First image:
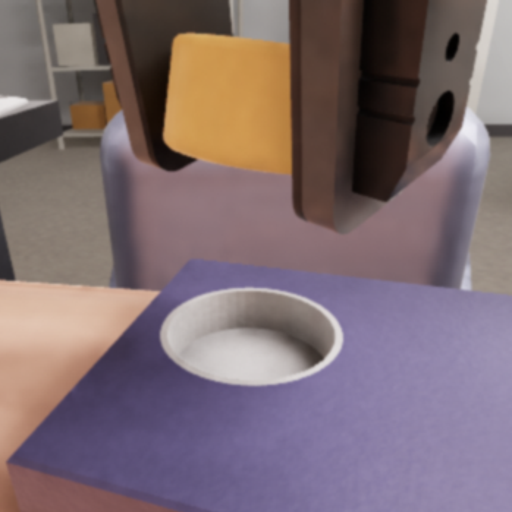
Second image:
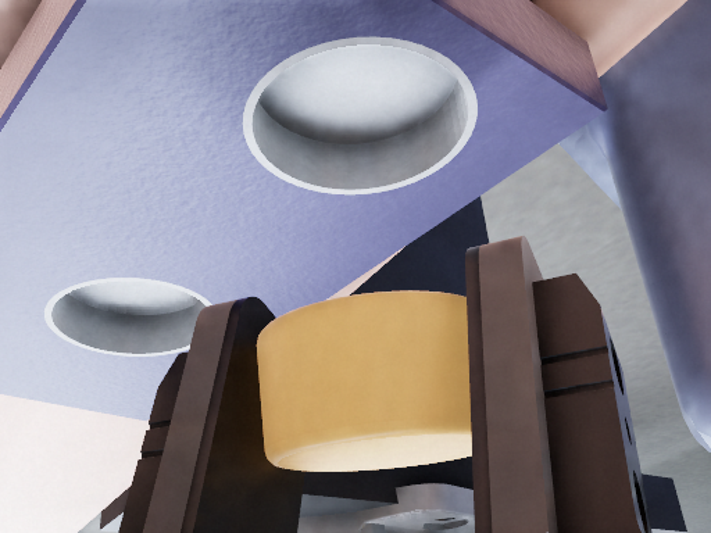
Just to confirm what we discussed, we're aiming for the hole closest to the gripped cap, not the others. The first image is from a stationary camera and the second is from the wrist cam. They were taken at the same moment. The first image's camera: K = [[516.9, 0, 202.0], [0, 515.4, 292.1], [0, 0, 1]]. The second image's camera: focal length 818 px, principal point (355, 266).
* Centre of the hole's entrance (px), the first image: (250, 329)
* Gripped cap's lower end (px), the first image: (256, 156)
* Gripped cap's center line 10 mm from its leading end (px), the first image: (267, 91)
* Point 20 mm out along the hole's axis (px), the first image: (250, 233)
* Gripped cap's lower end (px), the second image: (376, 327)
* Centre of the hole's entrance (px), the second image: (360, 125)
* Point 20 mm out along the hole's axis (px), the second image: (371, 236)
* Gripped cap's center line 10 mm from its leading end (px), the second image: (383, 403)
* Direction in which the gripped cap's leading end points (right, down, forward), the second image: [-0.09, -0.93, 0.35]
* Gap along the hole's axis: 33.7 mm
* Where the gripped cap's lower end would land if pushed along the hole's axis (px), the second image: (356, 128)
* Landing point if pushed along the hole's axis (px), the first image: (254, 330)

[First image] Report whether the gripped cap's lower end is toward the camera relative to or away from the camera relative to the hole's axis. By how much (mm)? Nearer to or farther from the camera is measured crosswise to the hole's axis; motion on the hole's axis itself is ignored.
0.3 mm toward

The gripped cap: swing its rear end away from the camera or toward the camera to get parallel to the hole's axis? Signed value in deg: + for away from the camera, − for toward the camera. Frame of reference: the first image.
-5
